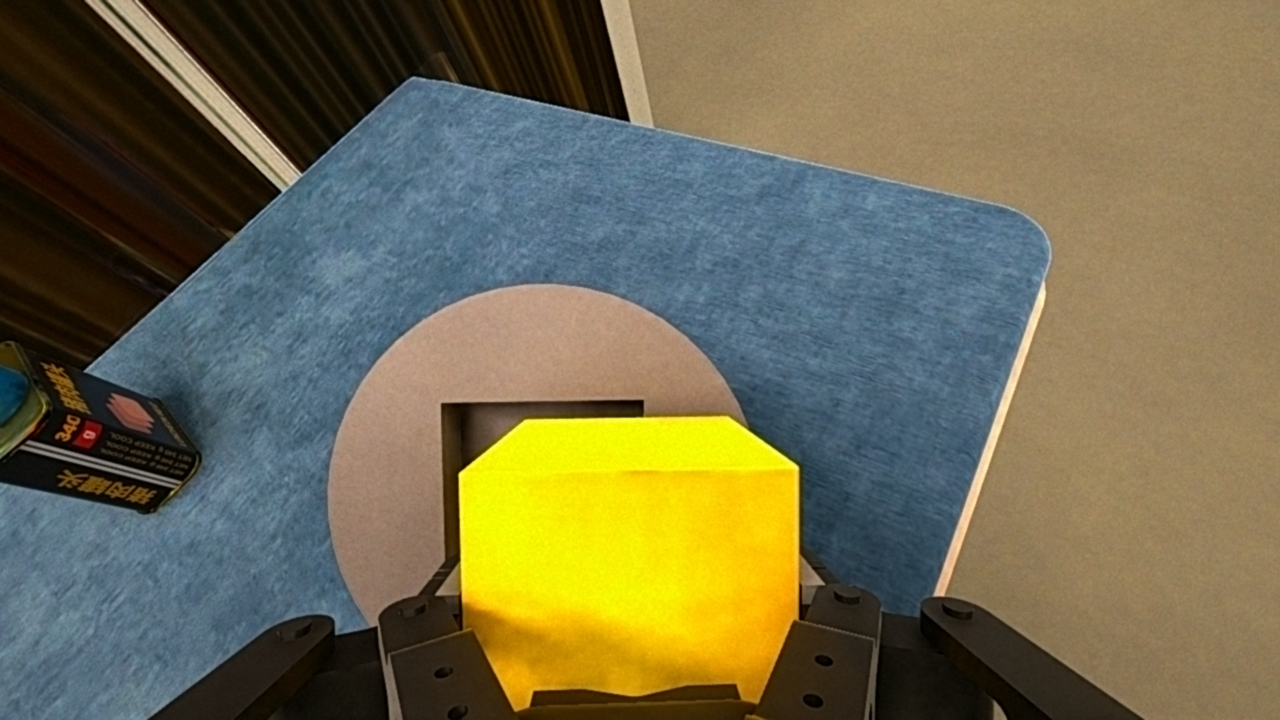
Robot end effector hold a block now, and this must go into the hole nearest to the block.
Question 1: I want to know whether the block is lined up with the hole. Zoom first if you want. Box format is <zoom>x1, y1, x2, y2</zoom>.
<zoom>400, 90, 1030, 720</zoom>
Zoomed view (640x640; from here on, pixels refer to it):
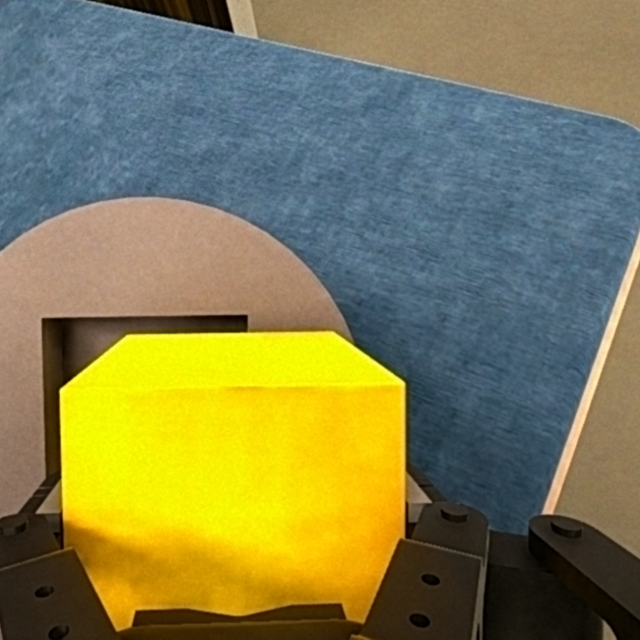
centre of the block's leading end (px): (232,435)
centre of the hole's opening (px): (146,418)
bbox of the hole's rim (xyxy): [41, 314, 251, 521]
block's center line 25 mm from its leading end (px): (233,465)
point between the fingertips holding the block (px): (234,480)
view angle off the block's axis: 20°
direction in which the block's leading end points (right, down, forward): [-0.03, -0.04, 1.00]
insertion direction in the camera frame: [-0.01, -0.03, 1.00]
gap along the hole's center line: 2.2 mm
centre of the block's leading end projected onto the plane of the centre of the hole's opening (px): (232,432)

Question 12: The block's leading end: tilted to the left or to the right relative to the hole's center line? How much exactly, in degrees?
left, 2°

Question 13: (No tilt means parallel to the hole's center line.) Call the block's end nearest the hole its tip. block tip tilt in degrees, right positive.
-2

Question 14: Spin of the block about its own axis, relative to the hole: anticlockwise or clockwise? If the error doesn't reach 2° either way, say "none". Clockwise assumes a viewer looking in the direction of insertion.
none
